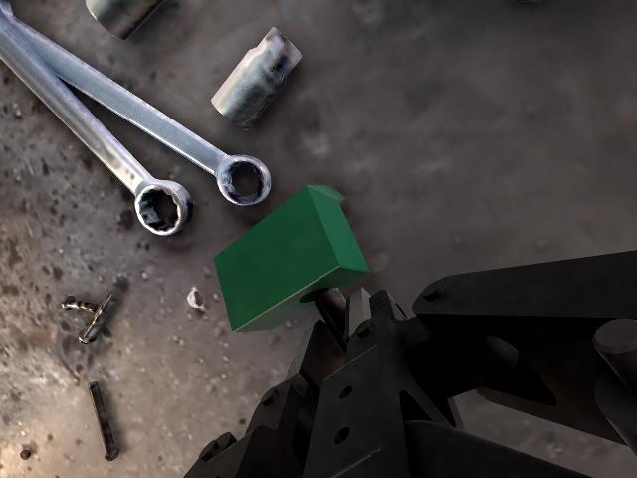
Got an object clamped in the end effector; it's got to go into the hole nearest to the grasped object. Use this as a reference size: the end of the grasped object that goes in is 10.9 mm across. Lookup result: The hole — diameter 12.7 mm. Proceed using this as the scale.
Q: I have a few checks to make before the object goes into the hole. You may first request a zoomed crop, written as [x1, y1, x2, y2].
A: [280, 250, 380, 350]
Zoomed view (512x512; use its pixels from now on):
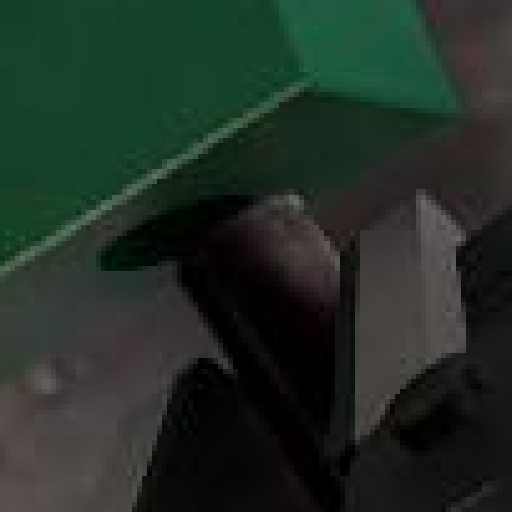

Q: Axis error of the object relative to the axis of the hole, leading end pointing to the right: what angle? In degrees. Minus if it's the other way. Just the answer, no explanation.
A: -12

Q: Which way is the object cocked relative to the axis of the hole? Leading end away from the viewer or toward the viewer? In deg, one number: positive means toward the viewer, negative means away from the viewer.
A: -2

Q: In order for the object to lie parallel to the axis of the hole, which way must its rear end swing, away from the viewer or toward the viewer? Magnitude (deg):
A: 2° away

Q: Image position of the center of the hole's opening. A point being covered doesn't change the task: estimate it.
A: [177, 233]

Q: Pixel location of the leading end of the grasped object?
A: [236, 238]

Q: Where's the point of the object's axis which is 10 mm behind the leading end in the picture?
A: [311, 351]

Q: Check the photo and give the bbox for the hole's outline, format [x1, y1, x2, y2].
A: [96, 194, 257, 271]

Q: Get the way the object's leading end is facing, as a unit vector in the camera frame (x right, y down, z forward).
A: [-0.53, -0.73, 0.43]

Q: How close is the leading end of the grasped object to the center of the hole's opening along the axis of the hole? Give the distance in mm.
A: 2 mm

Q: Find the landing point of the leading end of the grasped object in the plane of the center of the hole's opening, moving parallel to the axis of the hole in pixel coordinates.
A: [227, 214]

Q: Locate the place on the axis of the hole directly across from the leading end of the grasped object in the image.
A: [186, 257]
